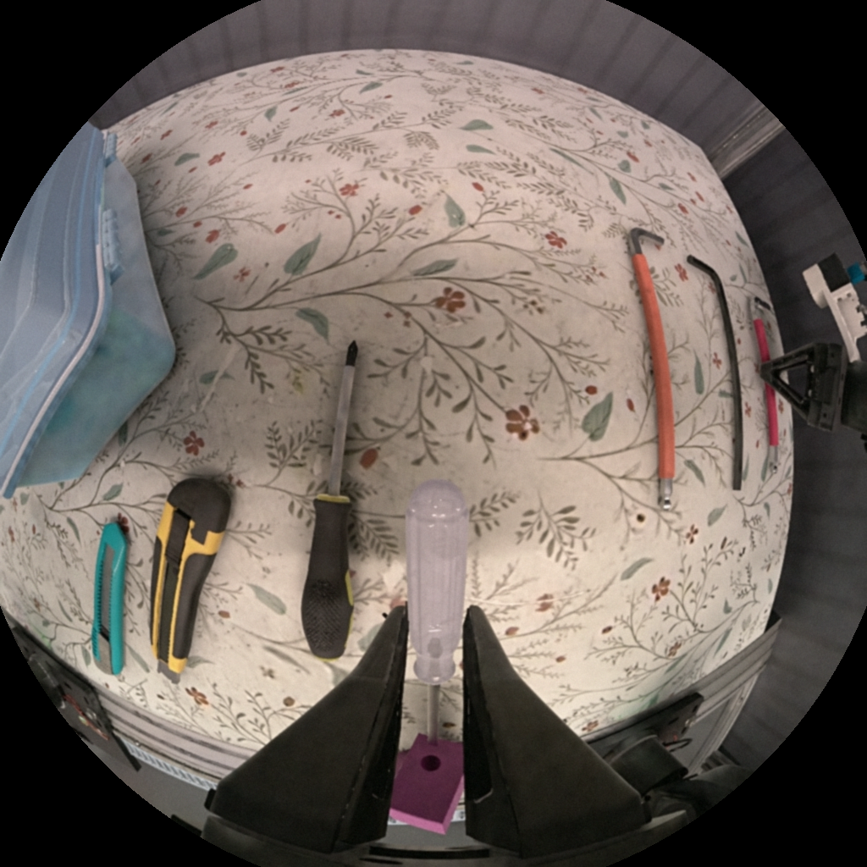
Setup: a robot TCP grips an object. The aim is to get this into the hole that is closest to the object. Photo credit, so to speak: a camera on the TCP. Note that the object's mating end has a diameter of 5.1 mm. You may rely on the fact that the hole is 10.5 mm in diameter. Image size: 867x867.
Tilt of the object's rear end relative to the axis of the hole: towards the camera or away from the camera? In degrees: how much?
away, 1 deg
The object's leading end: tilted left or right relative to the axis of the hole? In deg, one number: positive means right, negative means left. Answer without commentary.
-3
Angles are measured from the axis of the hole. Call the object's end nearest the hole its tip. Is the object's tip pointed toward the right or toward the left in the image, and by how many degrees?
Toward the left, 3°
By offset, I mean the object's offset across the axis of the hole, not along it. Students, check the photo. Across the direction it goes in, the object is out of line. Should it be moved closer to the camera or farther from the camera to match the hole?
Closer
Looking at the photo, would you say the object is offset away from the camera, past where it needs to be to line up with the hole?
Yes
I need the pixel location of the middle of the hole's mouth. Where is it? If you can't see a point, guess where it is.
(430, 763)
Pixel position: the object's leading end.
(432, 745)
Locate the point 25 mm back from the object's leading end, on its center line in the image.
(433, 725)
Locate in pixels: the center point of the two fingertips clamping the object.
(435, 622)
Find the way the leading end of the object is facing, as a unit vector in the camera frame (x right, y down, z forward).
[-0.01, 0.98, 0.19]
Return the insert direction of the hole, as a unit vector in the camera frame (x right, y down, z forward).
[0.05, 0.98, 0.21]
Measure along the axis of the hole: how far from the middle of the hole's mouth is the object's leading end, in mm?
11.2 mm
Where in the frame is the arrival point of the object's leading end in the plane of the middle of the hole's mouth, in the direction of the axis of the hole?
(434, 752)
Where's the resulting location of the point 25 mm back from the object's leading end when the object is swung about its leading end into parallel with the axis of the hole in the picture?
(430, 726)
